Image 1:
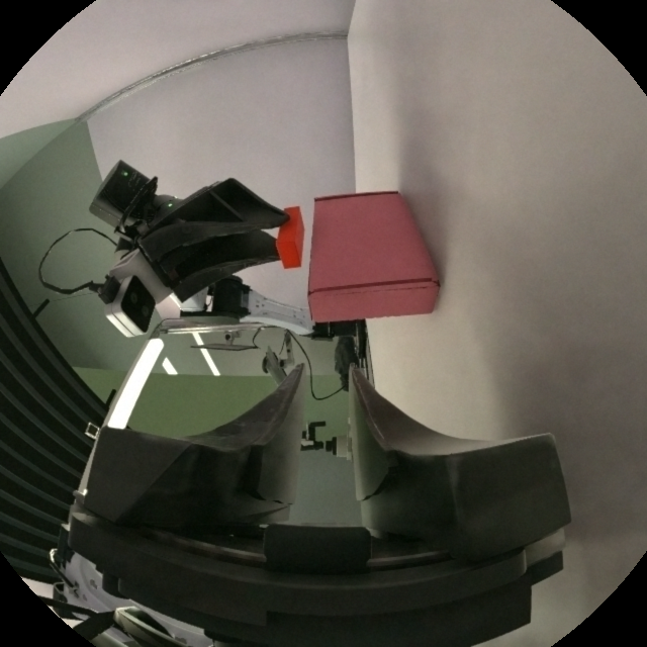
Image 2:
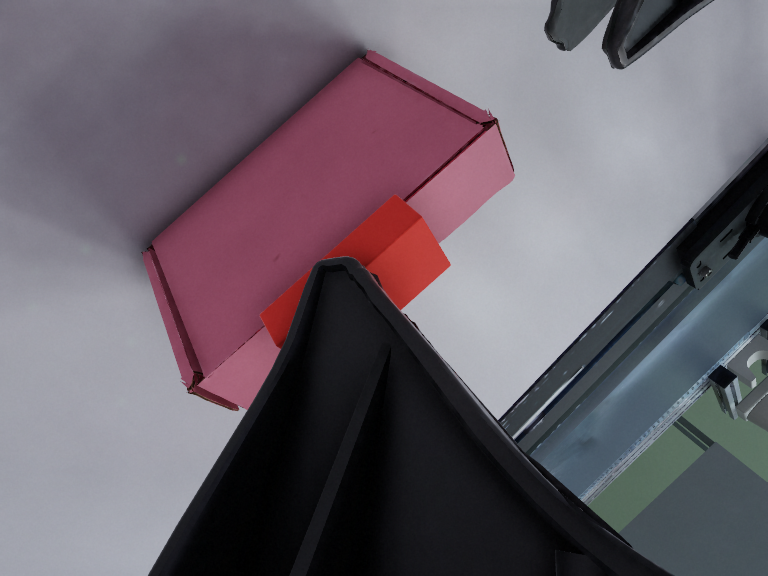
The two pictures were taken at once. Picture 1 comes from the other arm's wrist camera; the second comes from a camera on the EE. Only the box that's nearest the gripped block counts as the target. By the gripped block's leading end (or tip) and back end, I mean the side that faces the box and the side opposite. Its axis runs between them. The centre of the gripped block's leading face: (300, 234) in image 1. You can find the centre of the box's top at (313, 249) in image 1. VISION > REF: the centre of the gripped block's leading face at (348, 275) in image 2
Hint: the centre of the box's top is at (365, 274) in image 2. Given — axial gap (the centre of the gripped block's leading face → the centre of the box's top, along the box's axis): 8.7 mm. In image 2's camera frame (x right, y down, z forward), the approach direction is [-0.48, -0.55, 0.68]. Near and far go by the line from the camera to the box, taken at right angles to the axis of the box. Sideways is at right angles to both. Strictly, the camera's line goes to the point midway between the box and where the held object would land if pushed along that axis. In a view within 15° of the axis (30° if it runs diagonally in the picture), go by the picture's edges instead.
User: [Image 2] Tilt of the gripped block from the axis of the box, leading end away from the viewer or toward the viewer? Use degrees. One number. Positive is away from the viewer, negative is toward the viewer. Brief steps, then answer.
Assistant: If it were straight, the gripped block would be seen about 43° from end-on
It's seen about 46° from end-on
Its back end leans 46 - 43 = 3° away from the viewer, so its leading end points toward the viewer
Answer: -3

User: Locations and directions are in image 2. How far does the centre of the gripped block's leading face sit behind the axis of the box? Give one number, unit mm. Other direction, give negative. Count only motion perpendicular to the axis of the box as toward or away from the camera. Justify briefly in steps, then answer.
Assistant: Image 2: leading end at (348, 275), box at (365, 274)
Image 1: leading end at (300, 234), box at (313, 249)
Let g be the gap along the axis, d the offset away from image 2's camera, and s the offset to the right in image 2
s ≈ -4.4 mm
In image 2 it looks -2.9 mm out along the axis: 0.7 g + 0.72 d + 0.02 s = -2.9
In image 1 it looks 9.1 mm out along the axis: 1.0 g - 0.06 d + 0.07 s = 9.1
Solving: g = 8.7 mm, d = -12.3 mm
Answer: -12.3

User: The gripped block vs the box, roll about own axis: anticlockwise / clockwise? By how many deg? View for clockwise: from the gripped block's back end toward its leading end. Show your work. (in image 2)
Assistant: Across its leading end, its midline runs from (284, 332) to (411, 219)
Matched to the box, that would run from (284, 332) to (411, 219)
So it's rolled about 0°
Answer: 0°

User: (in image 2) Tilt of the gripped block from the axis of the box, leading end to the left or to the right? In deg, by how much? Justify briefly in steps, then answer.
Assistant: Leading end at (348, 275)
10 mm back along its center line: (364, 295)
If it were straight, that would be at (363, 294)
The difference has a component of 0.2 px to the right
At about 3.58 px/mm, that's 0.2 / 3.58 = 0.1 mm
Its back end leans asin(0.1 / 10) = 1° that way, so its leading end points to the left
Answer: 1° left

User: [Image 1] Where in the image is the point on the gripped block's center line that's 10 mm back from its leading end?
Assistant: (287, 236)

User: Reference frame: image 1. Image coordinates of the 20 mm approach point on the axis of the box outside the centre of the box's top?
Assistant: (288, 251)

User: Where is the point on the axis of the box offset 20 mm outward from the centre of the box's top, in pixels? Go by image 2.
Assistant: (396, 309)

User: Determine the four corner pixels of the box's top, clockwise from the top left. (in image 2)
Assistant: (193, 387), (496, 117), (516, 174), (249, 412)

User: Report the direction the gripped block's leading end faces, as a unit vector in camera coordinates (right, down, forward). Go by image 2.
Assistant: [-0.51, -0.57, 0.64]

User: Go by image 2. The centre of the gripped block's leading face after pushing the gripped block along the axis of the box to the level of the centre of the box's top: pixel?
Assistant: (335, 260)

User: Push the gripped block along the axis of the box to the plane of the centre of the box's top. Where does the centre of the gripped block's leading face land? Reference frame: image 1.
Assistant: (311, 233)

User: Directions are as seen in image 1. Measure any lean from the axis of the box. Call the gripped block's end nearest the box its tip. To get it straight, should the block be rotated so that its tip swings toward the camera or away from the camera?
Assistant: Away from the camera
